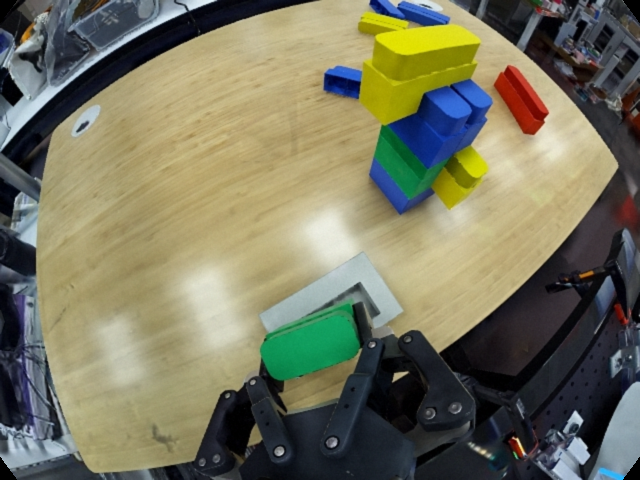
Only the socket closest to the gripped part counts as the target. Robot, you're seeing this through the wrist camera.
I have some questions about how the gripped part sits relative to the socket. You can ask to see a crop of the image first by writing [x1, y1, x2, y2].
[260, 230, 440, 410]
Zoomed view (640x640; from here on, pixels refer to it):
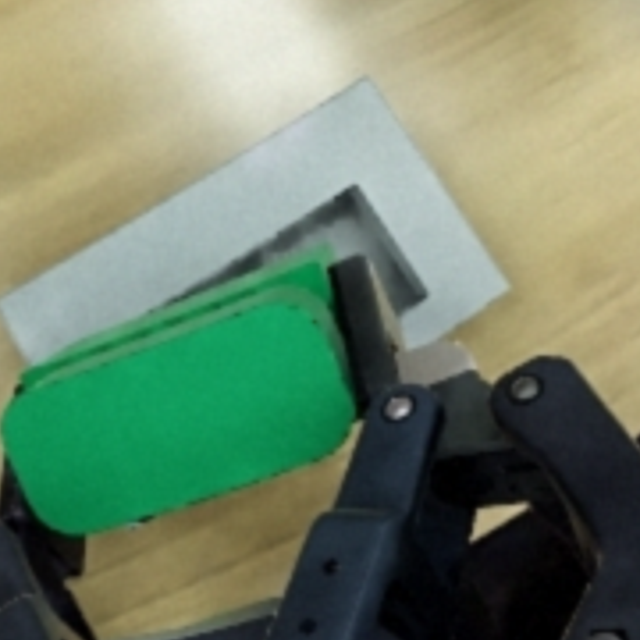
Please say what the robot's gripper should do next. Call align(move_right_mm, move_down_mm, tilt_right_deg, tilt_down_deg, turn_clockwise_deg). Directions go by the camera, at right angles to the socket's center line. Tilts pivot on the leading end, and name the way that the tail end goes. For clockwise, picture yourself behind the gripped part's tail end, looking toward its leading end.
align(13.5, -10.8, 9, -11, -10)
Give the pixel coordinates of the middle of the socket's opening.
[281, 310]
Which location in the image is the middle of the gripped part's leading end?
[225, 356]
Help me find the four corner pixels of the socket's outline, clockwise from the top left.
[130, 322], [356, 182], [430, 295], [203, 440]
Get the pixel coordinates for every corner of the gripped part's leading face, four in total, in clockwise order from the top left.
[76, 340], [328, 240], [382, 367], [128, 460]
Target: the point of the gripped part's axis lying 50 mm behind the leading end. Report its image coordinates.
[179, 414]
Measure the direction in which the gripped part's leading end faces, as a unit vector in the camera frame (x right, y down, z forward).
[0.17, 0.12, 0.98]
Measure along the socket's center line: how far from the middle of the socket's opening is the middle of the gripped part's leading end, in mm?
Can't tell exactly when looking along the axis: roughly 3 to 27 mm. A look from the side would help.
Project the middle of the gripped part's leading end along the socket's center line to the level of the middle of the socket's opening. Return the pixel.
[226, 355]
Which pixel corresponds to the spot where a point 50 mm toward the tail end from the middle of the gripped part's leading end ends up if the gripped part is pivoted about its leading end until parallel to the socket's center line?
[223, 359]
